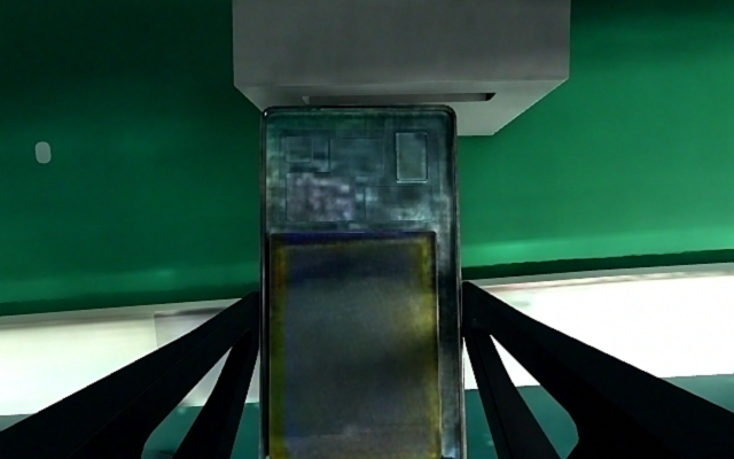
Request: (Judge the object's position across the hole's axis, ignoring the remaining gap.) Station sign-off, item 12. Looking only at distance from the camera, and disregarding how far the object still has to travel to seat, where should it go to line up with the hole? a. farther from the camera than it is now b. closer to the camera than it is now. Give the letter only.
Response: a
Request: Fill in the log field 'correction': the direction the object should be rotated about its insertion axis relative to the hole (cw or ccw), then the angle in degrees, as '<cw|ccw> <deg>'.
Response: ccw 2.8
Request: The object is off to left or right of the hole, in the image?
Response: Left
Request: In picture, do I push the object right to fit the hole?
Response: Yes
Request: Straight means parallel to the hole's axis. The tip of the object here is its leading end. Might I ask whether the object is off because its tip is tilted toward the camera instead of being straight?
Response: No
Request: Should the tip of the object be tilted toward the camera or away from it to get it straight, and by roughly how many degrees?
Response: Toward the camera, 4.7°
